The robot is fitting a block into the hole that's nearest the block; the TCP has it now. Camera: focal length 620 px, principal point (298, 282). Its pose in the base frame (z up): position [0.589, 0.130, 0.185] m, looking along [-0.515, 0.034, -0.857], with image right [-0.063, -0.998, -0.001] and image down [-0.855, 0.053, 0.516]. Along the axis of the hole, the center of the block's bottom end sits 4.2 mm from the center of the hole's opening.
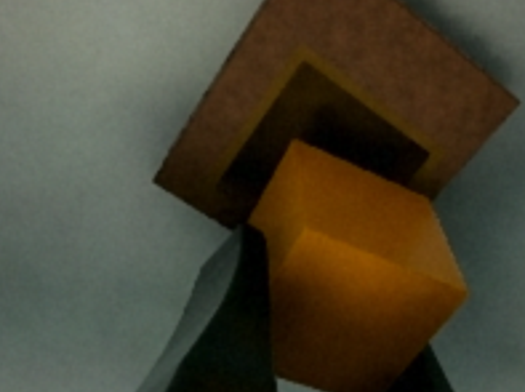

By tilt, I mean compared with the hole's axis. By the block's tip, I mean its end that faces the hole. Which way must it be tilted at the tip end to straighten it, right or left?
right
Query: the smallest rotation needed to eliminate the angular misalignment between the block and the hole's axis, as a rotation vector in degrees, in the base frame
[-3, 8, 0]
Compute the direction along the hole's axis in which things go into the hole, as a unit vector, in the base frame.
[0.00, 0.00, -1.00]
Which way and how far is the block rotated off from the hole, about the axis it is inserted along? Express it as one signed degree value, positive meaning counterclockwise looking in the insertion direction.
+8°
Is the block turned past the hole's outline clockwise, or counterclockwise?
counterclockwise
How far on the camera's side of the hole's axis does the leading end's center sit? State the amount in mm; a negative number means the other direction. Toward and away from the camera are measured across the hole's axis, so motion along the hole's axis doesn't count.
-14.6
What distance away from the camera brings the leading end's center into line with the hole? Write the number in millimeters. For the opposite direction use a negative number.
-14.6
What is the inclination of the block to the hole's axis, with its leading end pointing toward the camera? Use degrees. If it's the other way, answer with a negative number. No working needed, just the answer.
8
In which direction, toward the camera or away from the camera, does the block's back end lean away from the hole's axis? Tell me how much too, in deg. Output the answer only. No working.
Away, 8°
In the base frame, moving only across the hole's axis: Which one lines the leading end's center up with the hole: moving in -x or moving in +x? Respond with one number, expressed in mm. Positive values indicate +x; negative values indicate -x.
14.6
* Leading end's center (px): (325, 228)
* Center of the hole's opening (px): (320, 171)
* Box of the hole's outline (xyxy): [213, 58, 431, 266]
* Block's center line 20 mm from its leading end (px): (333, 273)
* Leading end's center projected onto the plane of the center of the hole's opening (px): (325, 221)
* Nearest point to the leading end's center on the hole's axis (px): (321, 177)
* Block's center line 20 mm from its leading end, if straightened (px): (328, 265)
